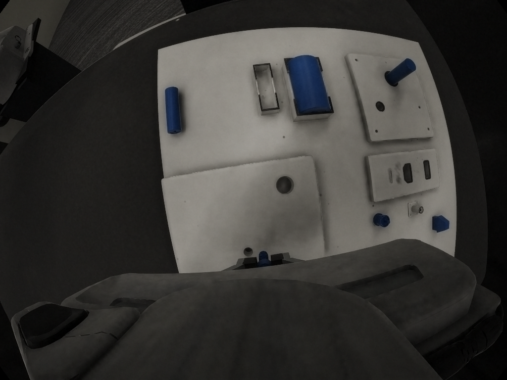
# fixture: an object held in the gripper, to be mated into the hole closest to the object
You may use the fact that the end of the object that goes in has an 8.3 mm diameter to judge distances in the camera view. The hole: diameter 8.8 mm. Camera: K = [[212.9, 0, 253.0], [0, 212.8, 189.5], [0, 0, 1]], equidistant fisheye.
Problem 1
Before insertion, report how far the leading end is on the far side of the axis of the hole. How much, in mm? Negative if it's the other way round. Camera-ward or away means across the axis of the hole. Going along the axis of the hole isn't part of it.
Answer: -1.5
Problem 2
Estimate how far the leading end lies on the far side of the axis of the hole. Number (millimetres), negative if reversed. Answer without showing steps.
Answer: -1.5
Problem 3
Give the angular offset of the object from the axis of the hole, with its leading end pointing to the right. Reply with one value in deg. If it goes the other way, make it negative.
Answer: 0
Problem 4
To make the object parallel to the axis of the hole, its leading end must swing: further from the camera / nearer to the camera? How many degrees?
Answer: further, 6°
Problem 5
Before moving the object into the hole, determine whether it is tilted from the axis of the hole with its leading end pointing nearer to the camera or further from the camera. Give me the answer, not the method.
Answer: nearer
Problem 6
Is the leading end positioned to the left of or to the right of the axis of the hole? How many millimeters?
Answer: right, 13.9 mm
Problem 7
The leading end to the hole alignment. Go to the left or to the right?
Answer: left
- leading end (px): x=263, y=255
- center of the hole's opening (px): x=248, y=252
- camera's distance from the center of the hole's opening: 20.8 cm
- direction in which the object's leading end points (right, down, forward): [-0.01, -0.13, 0.99]
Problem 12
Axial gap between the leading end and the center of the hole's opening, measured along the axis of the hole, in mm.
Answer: Unclear from this far: probably 10 to 32 mm. A closer look would settle it.
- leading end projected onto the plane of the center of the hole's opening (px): x=262, y=250
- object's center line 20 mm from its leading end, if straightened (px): x=264, y=262
